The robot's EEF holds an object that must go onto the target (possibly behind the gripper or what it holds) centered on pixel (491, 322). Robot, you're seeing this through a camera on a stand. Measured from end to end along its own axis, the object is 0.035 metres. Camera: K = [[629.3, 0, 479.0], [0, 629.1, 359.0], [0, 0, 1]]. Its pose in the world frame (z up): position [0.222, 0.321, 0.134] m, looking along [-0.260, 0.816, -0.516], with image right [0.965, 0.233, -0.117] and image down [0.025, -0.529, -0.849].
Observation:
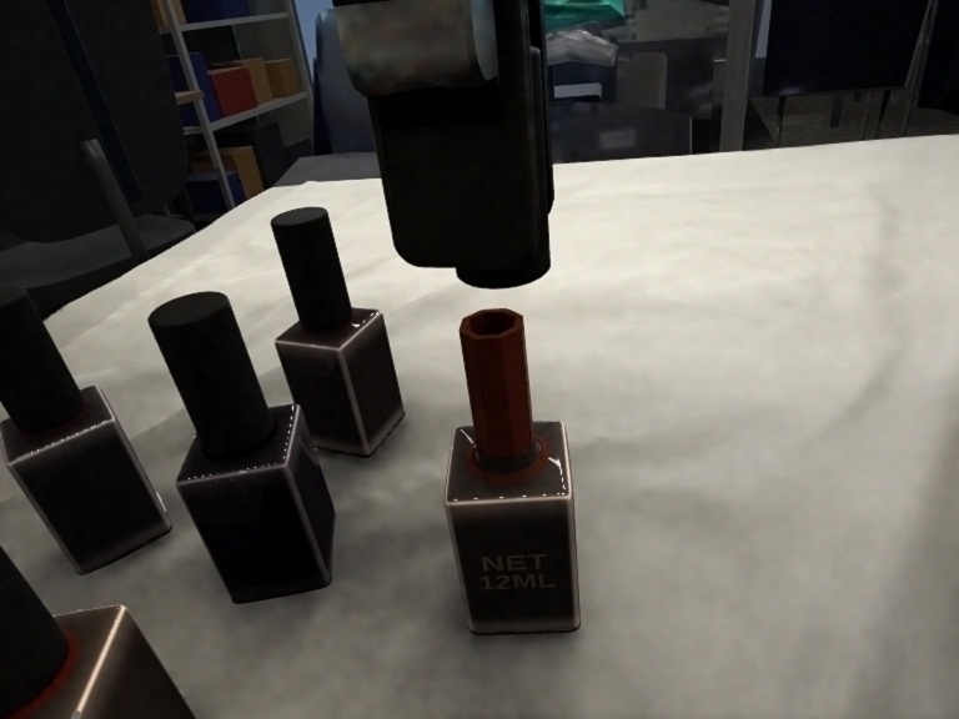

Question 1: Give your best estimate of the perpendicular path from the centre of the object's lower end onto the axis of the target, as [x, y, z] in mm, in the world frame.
[-3.7, 1.2, 0.0]

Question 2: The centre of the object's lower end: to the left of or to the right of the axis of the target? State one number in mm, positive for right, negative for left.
+3.3

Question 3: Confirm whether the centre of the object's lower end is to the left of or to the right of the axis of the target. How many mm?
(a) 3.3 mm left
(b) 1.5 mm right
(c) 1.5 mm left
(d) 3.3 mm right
d

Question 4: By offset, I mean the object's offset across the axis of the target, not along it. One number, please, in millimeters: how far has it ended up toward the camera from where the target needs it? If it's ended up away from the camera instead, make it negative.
+2.2 mm

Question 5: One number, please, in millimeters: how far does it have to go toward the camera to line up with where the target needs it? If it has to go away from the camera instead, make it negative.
-2.2 mm

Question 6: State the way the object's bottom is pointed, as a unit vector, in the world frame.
[-0.01, 0.00, -1.00]

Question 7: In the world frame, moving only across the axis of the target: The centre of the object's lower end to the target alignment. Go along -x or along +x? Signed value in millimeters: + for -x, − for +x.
+3.7

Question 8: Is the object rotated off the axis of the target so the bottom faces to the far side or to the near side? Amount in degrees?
0°

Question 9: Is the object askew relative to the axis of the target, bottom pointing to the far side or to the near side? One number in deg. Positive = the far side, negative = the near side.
0

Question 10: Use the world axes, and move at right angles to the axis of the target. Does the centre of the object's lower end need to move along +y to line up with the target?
yes

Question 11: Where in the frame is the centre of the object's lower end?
x=503, y=269

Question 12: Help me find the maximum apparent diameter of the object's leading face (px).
95

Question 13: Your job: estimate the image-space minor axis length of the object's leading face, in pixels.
38

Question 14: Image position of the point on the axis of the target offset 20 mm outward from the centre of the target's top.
x=479, y=222

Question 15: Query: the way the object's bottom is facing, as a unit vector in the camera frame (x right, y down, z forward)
[0.10, 0.85, 0.52]

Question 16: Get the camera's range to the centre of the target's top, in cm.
12.0 cm

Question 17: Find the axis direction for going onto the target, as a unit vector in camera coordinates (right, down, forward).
[0.12, 0.85, 0.52]

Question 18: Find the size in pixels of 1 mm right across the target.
5.2

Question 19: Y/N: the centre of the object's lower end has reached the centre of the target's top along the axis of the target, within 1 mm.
no

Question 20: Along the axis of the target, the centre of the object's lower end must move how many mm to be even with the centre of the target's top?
11.6 mm

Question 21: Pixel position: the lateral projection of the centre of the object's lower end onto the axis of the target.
x=484, y=266

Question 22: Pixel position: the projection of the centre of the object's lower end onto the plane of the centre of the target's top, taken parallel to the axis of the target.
x=509, y=326
